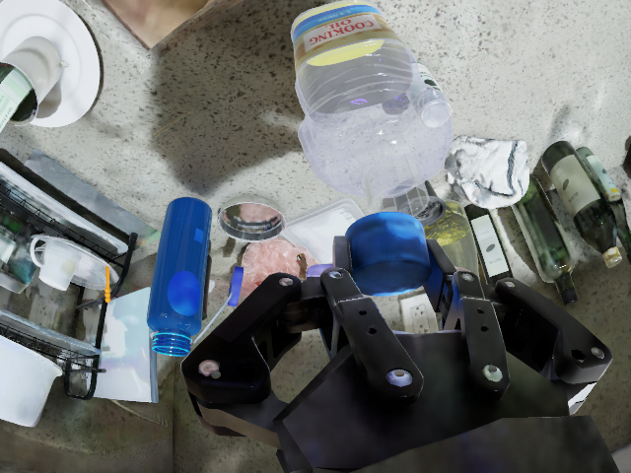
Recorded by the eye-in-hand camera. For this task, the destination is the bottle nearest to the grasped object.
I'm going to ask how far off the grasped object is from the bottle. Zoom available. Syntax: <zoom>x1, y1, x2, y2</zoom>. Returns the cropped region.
<zoom>280, 110, 490, 320</zoom>
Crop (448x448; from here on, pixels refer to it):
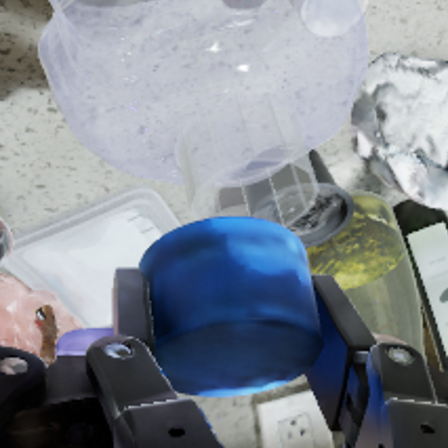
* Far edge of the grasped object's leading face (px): (233, 304)

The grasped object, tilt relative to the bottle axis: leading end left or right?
Right

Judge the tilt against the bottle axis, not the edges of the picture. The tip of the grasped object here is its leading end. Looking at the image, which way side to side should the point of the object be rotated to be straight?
Left
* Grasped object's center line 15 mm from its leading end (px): (228, 318)
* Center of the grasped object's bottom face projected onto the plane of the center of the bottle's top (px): (206, 193)
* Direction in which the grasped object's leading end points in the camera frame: [0.01, -0.85, 0.53]
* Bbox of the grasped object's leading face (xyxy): [137, 212, 305, 306]
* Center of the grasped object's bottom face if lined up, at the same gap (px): (273, 269)
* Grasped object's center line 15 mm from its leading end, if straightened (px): (232, 318)

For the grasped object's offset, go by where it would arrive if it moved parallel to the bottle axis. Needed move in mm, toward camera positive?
-8.3 mm

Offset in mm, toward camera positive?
8.3 mm
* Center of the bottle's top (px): (255, 201)
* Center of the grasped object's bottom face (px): (221, 264)
